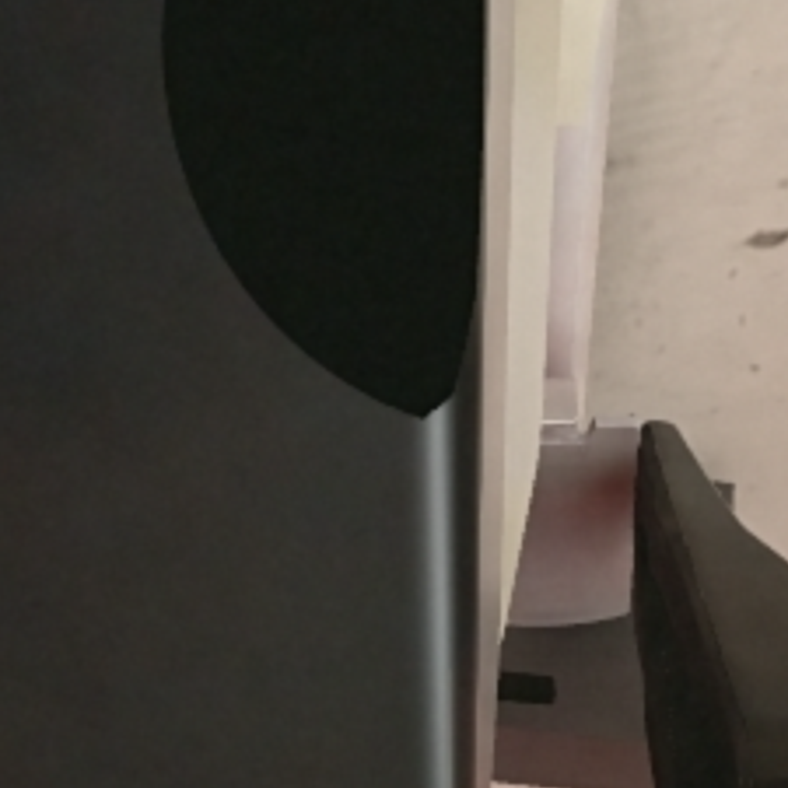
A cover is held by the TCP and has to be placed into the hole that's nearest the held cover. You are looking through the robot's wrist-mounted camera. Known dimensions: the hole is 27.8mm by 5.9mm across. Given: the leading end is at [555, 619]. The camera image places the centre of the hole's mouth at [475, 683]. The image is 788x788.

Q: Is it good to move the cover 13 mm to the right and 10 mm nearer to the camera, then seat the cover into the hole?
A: No. That move goes the wrong way. Swing the cover's rear end 4 deg to the right and 7 deg further from the camera, pivoting on its leading end. Twist it 8 deg clockwise, as seen from its rear end. Shift the cover 13 mm to the left and 10 mm nearer to the camera. Then slide it straight in.
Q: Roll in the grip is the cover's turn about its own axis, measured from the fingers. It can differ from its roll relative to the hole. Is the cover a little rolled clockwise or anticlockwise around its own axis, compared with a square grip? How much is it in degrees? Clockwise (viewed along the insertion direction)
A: 1 deg anticlockwise
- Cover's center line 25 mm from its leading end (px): [551, 552]
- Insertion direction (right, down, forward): [-0.06, 0.57, 0.82]
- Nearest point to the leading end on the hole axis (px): [475, 662]
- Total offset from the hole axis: 16 mm
